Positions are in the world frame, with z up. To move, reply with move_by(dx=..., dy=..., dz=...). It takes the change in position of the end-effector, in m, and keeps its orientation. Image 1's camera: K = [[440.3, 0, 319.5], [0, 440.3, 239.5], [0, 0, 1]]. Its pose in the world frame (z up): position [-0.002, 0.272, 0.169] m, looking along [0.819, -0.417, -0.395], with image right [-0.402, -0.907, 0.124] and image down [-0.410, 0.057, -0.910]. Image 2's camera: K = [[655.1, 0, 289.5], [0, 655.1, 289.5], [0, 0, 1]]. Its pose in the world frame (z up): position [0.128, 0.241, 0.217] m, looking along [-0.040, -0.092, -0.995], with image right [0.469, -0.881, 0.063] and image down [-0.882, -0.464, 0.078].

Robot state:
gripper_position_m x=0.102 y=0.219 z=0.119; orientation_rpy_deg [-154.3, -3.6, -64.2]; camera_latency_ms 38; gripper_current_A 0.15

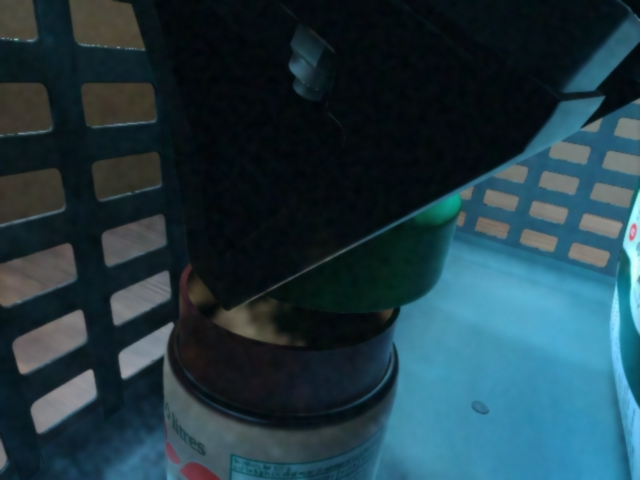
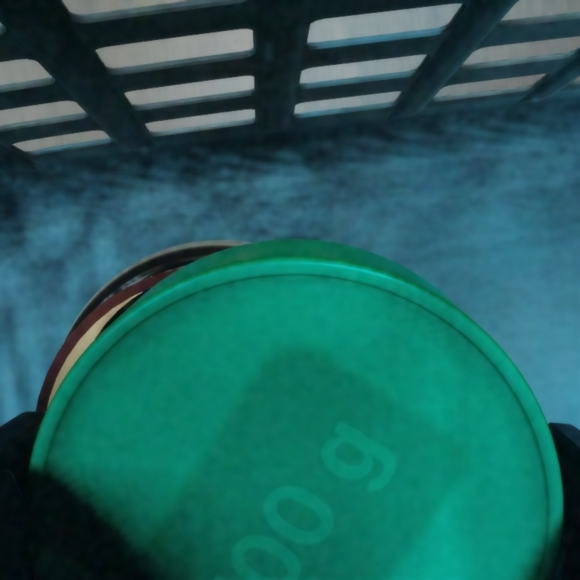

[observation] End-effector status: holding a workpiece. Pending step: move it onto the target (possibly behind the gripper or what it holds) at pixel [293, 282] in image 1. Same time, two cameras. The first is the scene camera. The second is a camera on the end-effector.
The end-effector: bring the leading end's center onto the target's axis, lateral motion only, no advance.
move_by(dx=-0.006, dy=0.011, dz=0.000)
